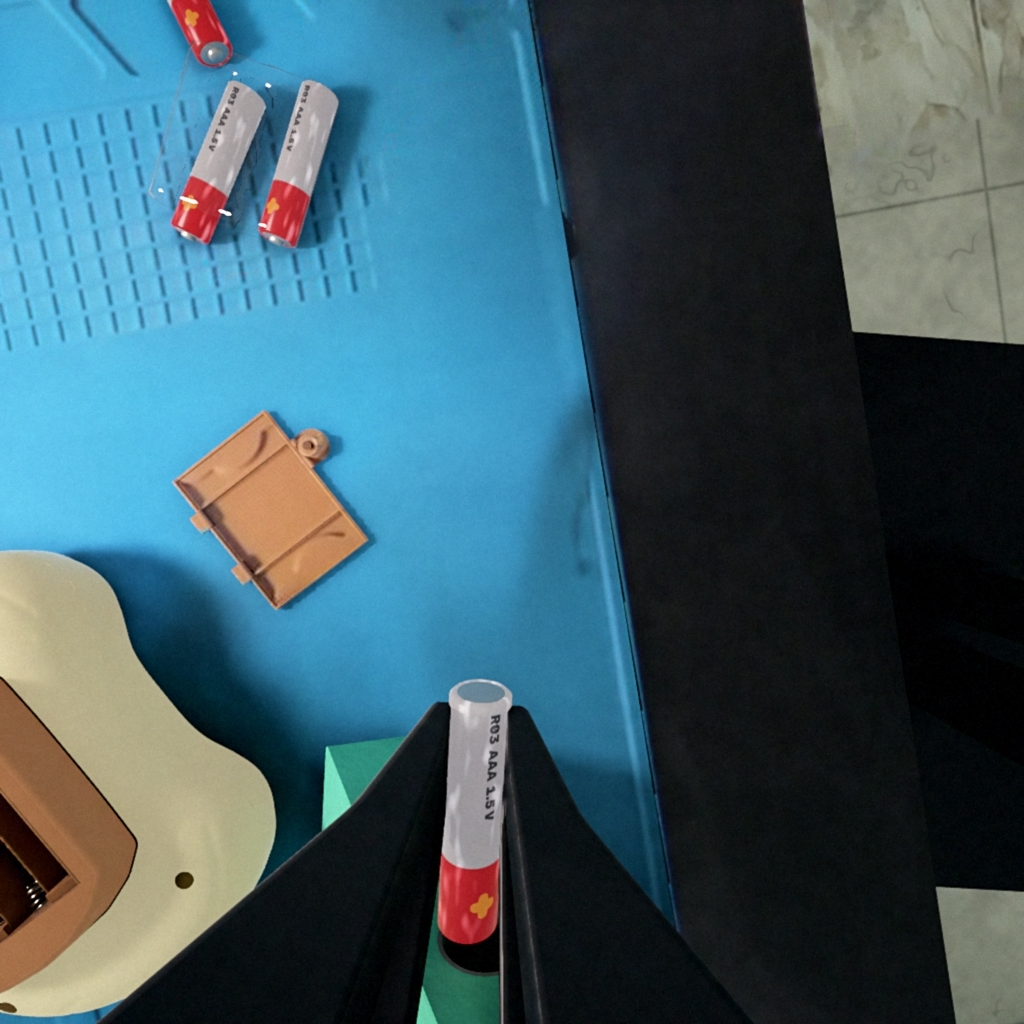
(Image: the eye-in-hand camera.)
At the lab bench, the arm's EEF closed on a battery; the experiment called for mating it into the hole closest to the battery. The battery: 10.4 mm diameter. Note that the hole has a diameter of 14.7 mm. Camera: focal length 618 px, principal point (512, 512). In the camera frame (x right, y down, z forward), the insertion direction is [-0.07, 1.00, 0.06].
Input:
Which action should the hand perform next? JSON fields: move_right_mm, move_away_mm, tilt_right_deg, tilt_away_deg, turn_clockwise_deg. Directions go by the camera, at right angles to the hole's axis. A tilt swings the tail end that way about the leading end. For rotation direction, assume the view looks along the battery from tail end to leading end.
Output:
{"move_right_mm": 3.1, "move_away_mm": 0.1, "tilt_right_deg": 0, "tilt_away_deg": 5, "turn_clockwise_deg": 0}
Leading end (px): (466, 927)
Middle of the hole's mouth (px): (483, 938)
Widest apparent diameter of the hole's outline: 84 px
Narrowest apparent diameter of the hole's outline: 63 px
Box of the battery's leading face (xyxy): [437, 904, 495, 951]
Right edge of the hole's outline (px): (525, 940)
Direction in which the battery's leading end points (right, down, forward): [-0.06, 0.99, 0.15]
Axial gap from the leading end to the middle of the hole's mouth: 2.1 mm
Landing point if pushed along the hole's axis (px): (466, 938)
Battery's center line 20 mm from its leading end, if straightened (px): (473, 817)
